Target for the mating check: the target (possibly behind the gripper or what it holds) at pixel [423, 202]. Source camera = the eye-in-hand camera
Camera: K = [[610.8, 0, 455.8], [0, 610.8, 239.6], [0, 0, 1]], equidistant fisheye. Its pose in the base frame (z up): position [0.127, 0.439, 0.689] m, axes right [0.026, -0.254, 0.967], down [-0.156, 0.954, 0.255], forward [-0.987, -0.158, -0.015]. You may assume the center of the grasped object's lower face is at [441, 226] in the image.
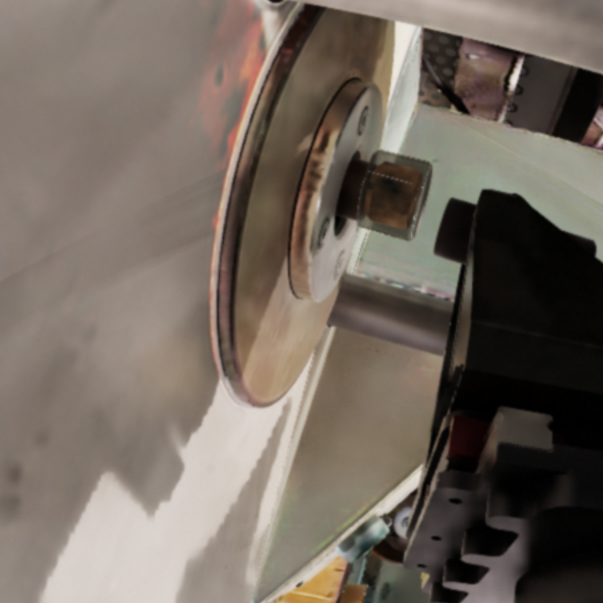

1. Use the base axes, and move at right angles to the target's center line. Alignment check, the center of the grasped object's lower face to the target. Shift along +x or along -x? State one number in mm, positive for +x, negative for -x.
-2.4
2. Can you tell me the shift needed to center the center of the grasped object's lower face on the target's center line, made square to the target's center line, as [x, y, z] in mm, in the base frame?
[-2.4, -5.9, 0.0]
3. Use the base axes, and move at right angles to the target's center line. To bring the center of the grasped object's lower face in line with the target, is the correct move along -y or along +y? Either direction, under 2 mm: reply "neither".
-y
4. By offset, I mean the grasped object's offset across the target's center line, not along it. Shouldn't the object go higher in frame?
Yes
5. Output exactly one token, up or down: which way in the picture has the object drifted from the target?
down
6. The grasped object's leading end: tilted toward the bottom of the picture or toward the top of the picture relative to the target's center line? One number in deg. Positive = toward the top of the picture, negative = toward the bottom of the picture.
2
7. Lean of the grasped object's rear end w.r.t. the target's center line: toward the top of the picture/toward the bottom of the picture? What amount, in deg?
2 degrees down
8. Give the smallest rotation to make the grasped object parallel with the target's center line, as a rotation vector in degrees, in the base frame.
[2, -1, 0]
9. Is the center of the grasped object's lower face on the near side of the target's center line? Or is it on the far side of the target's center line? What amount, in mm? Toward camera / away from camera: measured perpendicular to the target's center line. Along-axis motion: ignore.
Unclear from this view: somewhere between 19.0 mm to the near side and 1.0 mm to the far side. I'd look again from closer, or from another side.
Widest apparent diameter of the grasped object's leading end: 60 px
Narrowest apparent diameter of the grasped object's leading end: 4 px
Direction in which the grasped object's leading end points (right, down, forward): [-0.96, -0.29, 0.04]
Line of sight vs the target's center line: 85 degrees
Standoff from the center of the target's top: 7.3 mm
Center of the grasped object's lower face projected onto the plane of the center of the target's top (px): [417, 219]
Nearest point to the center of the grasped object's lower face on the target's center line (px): [446, 208]
